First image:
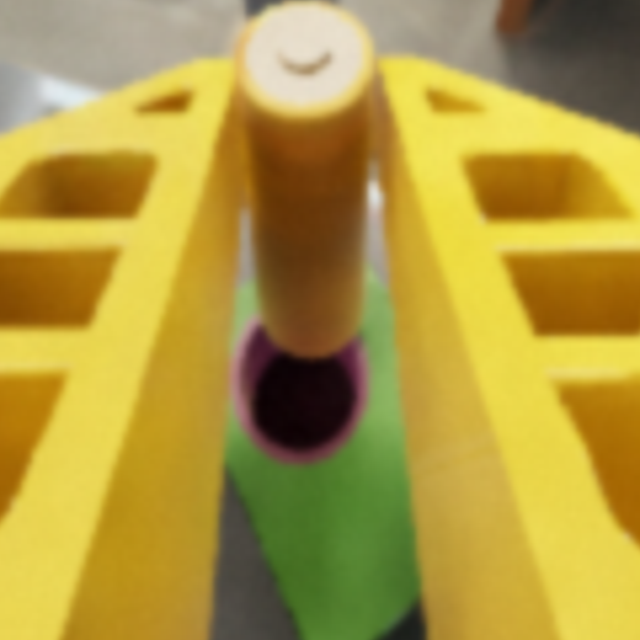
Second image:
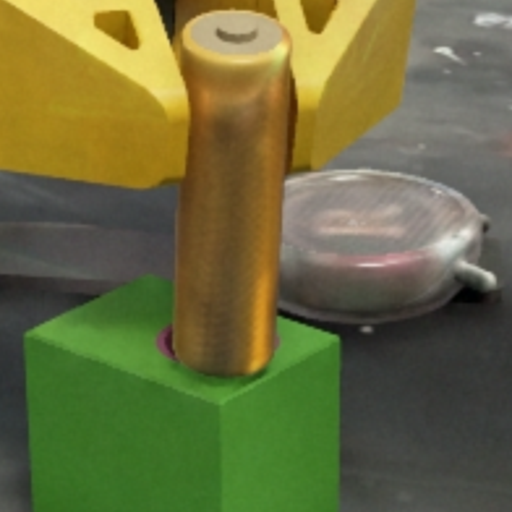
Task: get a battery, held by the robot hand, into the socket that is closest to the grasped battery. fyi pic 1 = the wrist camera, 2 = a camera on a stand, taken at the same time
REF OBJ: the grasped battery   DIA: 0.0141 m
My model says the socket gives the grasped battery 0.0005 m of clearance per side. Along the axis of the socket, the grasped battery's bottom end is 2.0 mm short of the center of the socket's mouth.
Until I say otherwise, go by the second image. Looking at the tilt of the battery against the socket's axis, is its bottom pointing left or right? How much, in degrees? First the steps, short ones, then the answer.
Bottom at (224, 351)
50 mm back along its center line: (236, 26)
If it were straight, that would be at (219, 1)
The difference has a component of 16.4 px right
At about 7.83 px/mm, that's 16.4 / 7.83 = 2.1 mm
Its back end leans asin(2.1 / 50) = 2° that way, so its bottom points left
Answer: Left, 2 degrees
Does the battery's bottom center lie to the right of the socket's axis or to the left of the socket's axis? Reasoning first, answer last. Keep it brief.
Bottom at (224, 351), socket at (217, 340)
Gap along the axis ≈ 2.0 mm
Pushed straight in, it lands at (224, 364)
Its miss has a component of 6.1 px right
Scale that way ≈ 7.14 px/mm
Offset = 6.1 / 7.14 = 0.9 mm
Answer: Right
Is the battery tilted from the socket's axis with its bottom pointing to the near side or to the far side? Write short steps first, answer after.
If it were straight, the battery would be seen about 65° from end-on
It's seen about 55° from end-on
Its back end leans 65 - 55 = 10° to the near side, so its bottom points to the far side
Answer: Far side
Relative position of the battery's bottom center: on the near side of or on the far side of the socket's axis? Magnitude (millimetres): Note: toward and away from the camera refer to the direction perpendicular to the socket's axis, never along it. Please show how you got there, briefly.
Bottom at (224, 351), socket at (217, 340)
Gap along the axis ≈ 2.0 mm
Pushed straight in, it lands at (224, 364)
Its miss has a component of 23.3 px to the near side
Scale that way ≈ 3.05 px/mm
Offset = 23.3 / 3.05 = 7.6 mm
Answer: Near side, 7.6 mm
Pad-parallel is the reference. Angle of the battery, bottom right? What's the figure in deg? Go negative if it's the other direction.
0
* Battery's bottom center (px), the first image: (311, 299)
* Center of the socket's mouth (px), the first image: (299, 373)
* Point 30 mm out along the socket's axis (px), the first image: (289, 300)
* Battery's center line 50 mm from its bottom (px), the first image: (303, 45)
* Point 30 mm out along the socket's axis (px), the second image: (215, 140)
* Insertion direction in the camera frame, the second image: [0.00, 0.89, 0.45]
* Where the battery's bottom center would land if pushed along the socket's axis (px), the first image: (311, 304)
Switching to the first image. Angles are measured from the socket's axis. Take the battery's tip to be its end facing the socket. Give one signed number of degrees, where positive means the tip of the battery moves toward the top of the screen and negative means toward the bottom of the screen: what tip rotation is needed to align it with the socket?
10
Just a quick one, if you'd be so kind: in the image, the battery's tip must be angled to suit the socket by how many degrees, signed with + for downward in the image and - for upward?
-10°
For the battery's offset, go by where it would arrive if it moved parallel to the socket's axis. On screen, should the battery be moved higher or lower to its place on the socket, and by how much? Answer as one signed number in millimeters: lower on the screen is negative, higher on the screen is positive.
-7.5 mm
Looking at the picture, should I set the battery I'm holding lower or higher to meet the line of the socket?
lower
